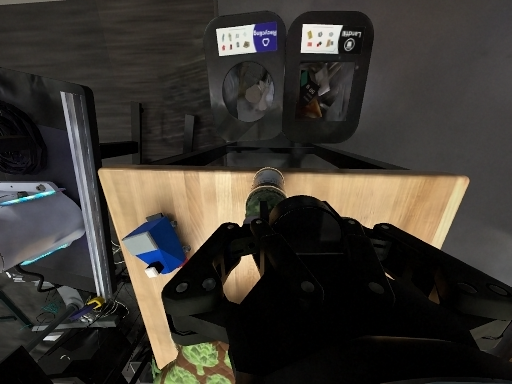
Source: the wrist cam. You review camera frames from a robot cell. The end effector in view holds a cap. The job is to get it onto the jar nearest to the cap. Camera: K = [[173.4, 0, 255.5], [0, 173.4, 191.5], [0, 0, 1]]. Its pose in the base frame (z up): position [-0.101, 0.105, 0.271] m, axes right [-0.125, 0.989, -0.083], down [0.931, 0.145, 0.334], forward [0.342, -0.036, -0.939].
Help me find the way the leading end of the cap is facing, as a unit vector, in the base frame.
[0.01, -0.05, -1.00]
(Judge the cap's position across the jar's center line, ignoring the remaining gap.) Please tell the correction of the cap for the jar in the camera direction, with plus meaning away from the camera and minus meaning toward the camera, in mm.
+6 mm
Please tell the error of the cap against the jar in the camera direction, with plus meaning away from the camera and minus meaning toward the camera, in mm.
-6 mm
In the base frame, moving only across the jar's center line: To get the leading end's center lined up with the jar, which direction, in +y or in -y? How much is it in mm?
-y, 24 mm
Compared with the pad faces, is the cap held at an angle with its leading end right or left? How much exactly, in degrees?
Right, 0.4°
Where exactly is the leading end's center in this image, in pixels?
(299, 225)
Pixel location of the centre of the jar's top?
(266, 217)
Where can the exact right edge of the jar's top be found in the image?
(288, 215)
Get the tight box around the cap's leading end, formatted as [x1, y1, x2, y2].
[267, 194, 332, 251]
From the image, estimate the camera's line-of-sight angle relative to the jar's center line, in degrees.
27.9°
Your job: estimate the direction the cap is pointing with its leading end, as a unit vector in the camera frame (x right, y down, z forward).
[0.03, -0.33, 0.94]
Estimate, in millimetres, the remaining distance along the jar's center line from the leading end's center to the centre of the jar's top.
29 mm
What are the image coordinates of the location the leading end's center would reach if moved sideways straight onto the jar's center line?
(265, 234)
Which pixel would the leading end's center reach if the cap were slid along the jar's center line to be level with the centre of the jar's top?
(294, 209)
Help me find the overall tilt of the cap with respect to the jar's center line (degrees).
3.1°
